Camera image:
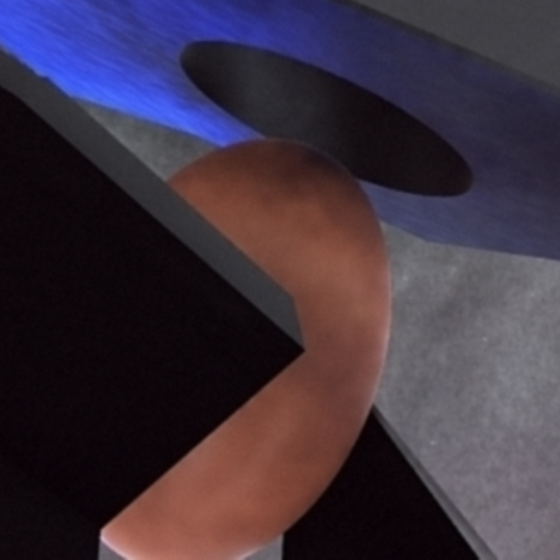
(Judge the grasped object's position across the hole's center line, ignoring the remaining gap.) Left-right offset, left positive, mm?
-0.9 mm

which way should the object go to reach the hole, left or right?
left

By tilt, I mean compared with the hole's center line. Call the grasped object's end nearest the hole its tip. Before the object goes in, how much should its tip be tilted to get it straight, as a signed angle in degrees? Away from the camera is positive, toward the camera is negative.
-4°

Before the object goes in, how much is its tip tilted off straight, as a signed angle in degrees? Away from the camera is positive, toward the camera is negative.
+4°
